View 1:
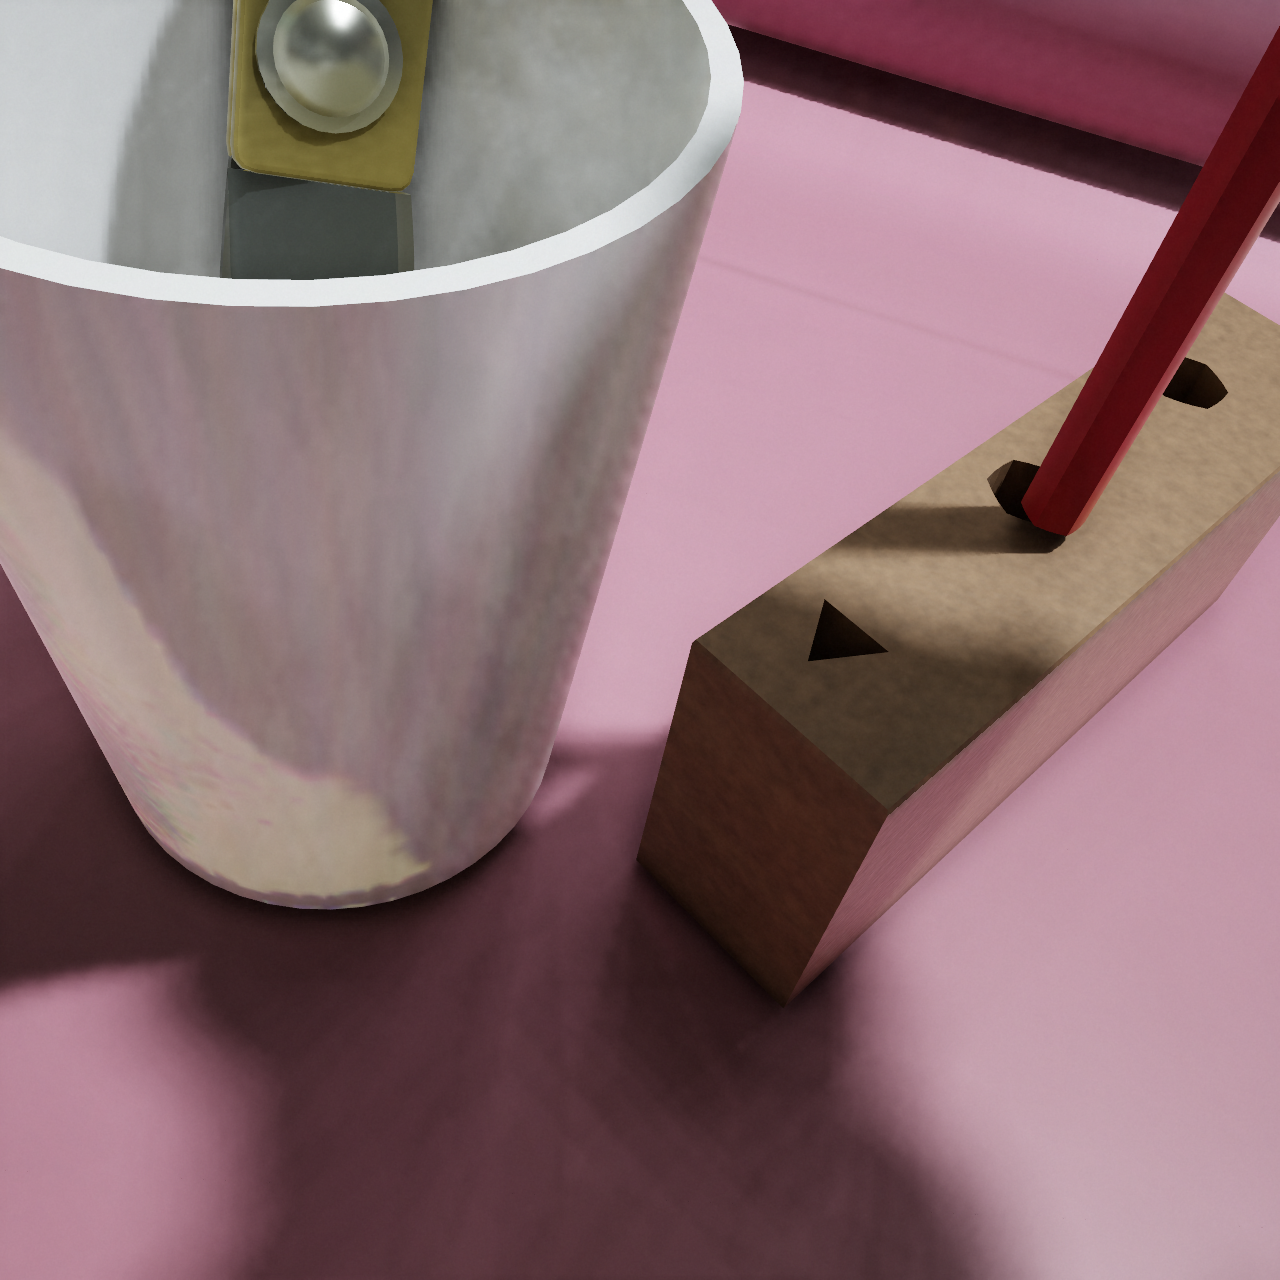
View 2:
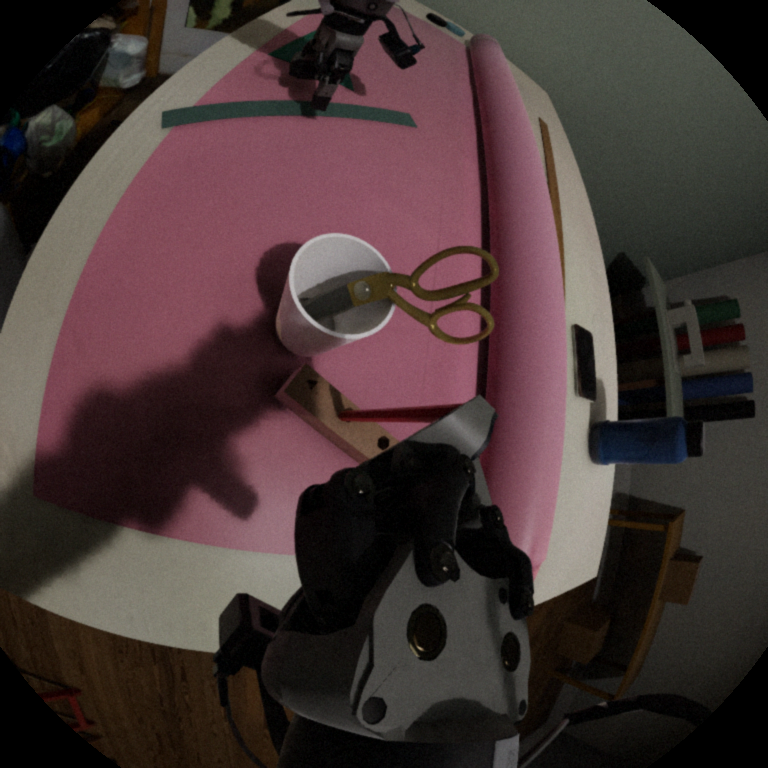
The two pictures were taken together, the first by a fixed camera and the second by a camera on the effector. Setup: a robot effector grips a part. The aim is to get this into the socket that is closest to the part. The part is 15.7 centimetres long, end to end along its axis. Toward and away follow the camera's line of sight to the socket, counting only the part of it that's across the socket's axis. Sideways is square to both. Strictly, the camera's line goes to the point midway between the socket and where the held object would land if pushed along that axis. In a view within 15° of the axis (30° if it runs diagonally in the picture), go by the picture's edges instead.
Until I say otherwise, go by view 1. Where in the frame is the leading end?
(1052, 512)

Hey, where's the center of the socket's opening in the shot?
(1033, 493)

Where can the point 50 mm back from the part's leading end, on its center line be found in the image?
(1253, 163)

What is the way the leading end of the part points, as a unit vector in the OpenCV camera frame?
[-0.15, 0.62, 0.77]

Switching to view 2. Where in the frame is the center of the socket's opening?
(348, 414)

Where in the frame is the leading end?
(342, 415)

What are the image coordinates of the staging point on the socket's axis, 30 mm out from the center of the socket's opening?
(363, 413)

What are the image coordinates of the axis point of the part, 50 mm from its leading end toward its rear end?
(369, 415)

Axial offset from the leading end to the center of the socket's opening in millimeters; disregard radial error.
3 mm

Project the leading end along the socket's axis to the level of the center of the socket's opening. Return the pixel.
(341, 416)

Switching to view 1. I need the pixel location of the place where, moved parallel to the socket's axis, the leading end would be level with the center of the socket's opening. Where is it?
(1043, 529)

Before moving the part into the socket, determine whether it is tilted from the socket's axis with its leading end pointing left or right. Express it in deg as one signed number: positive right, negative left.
-1.2

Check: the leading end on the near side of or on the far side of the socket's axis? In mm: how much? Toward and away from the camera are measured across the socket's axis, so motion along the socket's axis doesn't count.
Near side, 6 mm

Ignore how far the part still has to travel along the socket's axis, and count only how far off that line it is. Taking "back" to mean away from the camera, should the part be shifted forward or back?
back

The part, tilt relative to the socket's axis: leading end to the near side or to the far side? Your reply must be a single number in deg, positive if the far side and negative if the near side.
-1.0

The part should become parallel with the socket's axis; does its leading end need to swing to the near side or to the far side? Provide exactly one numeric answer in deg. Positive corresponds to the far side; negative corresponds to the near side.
1.0

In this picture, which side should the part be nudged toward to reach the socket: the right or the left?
It should be nudged toward the left.

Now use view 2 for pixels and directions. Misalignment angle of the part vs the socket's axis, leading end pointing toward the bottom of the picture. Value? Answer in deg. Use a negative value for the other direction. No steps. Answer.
-1.5
